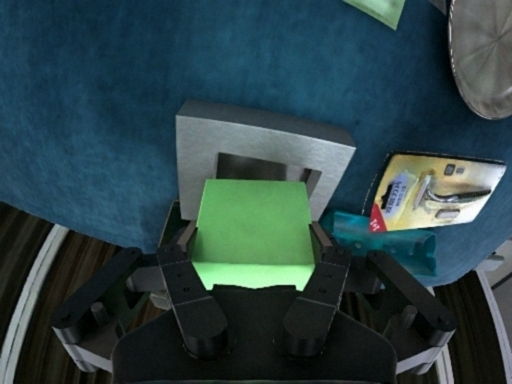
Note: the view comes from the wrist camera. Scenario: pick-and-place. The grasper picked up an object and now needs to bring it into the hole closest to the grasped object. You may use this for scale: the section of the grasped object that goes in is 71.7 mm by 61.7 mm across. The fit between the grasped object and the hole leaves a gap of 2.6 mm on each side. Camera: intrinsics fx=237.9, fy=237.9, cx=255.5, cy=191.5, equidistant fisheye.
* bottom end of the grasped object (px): [254, 207]
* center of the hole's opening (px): [261, 195]
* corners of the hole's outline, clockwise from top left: [214, 151], [323, 170], [296, 227], [210, 214]
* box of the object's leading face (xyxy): [205, 177, 305, 230]
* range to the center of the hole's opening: 18.3 cm
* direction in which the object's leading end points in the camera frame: [0.04, -0.72, 0.70]
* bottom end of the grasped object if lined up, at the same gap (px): [261, 198]
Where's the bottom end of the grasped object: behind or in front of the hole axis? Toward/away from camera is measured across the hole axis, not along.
behind
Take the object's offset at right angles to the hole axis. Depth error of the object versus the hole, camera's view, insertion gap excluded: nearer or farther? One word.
farther
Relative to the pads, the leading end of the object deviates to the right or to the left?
right
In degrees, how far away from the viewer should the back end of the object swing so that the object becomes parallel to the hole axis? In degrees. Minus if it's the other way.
-1.7
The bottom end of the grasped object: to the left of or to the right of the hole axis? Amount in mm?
left, 4.8 mm
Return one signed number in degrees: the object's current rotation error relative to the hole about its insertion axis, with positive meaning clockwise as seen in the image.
-9.3
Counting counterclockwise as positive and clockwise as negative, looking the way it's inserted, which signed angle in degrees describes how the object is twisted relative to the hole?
9.3°
